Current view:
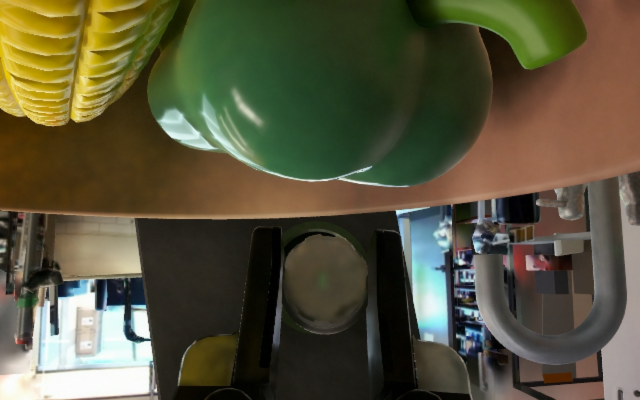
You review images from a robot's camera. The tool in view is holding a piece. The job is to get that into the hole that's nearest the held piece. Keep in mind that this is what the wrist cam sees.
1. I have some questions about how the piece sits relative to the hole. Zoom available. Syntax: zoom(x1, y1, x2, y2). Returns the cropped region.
zoom(240, 180, 440, 380)
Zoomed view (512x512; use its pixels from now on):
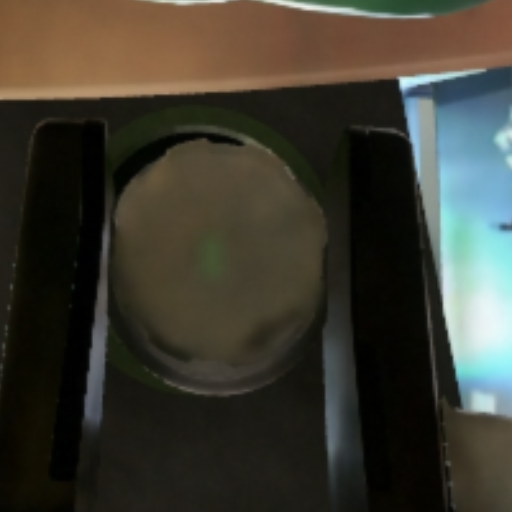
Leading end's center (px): (217, 270)
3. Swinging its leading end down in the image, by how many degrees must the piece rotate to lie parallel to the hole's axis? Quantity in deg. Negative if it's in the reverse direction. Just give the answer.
-6
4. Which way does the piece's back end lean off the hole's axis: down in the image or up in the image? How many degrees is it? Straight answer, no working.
Up, 6°
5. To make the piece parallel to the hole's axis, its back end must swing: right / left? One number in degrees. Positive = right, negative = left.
1
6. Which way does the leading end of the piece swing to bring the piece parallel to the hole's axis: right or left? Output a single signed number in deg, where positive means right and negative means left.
-1
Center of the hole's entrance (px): (198, 248)
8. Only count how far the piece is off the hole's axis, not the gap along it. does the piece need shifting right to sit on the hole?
no
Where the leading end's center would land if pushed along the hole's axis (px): (216, 266)
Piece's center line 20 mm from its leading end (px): (217, 258)
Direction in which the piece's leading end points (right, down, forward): [0.01, 0.22, 0.97]
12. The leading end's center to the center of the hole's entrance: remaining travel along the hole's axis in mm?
Can't tell exactly from nearly end-on: probably 0 to 14 mm. A side view would help.
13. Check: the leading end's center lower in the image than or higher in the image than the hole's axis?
Lower
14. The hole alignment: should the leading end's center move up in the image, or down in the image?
Up
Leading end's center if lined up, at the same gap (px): (198, 251)
